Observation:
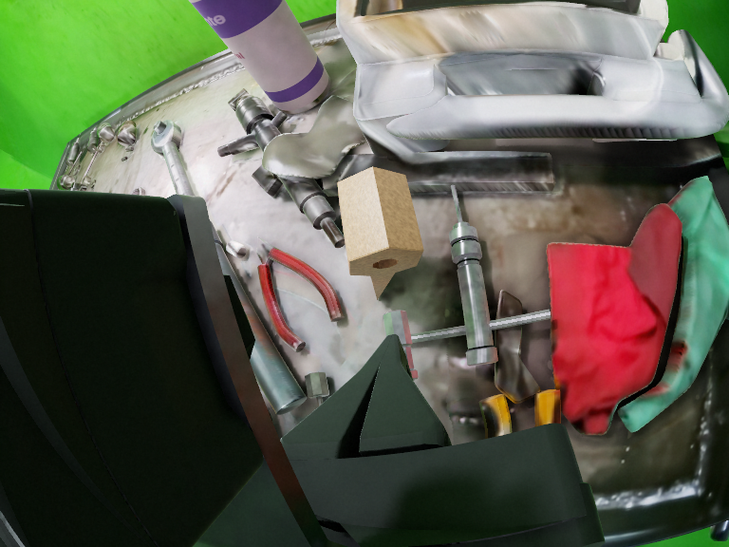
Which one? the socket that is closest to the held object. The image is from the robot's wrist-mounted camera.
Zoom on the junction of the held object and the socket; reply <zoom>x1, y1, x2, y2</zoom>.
<zoom>330, 230, 460, 360</zoom>
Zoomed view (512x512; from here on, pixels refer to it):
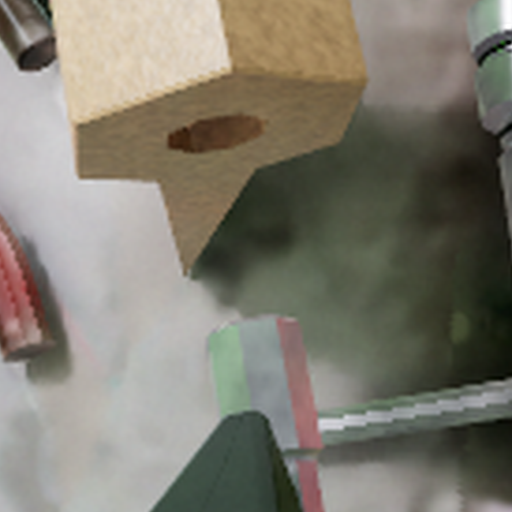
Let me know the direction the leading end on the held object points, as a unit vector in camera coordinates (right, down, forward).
[-0.14, -0.91, 0.38]
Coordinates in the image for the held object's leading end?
(251, 328)
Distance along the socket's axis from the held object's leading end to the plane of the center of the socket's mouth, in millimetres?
24.5 mm
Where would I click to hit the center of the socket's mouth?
(216, 134)
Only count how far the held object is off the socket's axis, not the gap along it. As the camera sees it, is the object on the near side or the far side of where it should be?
the far side
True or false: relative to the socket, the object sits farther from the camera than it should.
True
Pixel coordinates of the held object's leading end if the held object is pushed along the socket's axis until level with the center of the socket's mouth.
(217, 144)
